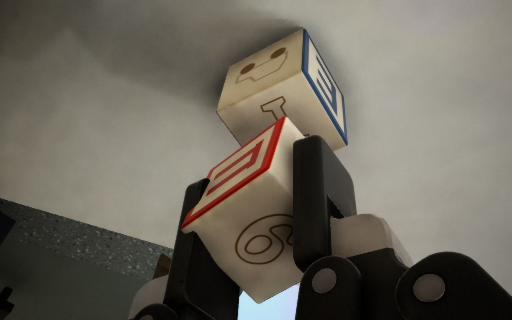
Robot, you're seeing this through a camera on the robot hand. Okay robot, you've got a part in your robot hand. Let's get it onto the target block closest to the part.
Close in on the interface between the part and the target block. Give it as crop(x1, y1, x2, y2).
crop(140, 20, 440, 320)
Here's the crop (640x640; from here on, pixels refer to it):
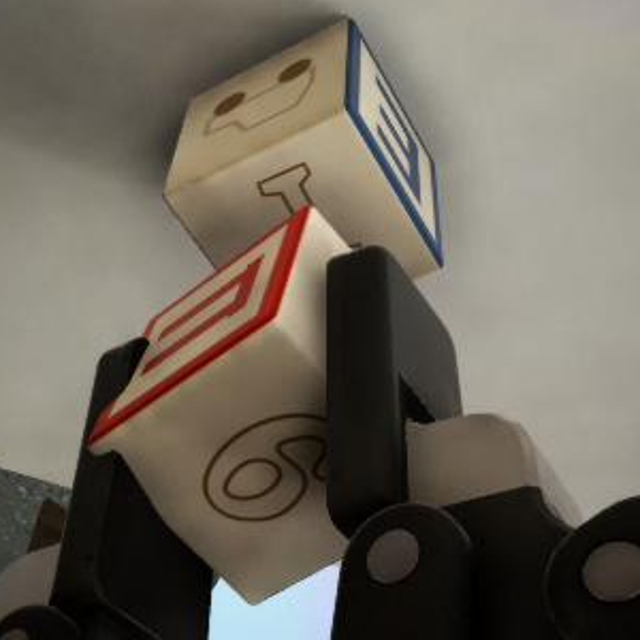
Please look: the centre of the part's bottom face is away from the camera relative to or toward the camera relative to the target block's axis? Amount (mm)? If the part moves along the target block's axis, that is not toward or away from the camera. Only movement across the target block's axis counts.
Away, 8.8 mm
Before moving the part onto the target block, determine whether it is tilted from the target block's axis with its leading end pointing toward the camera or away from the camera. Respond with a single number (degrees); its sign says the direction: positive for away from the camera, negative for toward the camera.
8
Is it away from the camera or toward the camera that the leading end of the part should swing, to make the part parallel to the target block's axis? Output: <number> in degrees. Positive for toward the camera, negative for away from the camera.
8
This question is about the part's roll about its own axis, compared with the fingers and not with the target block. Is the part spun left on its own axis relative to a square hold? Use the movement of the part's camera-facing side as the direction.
Yes
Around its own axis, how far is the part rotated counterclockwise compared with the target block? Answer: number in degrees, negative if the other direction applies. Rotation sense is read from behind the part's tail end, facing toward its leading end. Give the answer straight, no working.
12
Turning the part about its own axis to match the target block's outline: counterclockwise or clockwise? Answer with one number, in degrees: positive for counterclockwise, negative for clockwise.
-12
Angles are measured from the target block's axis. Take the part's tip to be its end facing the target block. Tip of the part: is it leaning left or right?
Right.
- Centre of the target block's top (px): (303, 234)
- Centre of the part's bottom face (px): (297, 340)
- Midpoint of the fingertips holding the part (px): (274, 338)
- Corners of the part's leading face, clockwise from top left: (147, 319), (310, 199), (452, 362), (286, 463)
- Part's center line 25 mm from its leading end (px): (268, 449)
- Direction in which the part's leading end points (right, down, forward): [0.18, -0.47, 0.86]
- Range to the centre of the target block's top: 15.2 cm
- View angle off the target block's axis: 34°
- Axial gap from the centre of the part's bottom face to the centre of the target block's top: 13.1 mm
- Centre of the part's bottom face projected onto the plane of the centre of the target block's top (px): (302, 284)
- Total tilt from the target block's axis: 10°
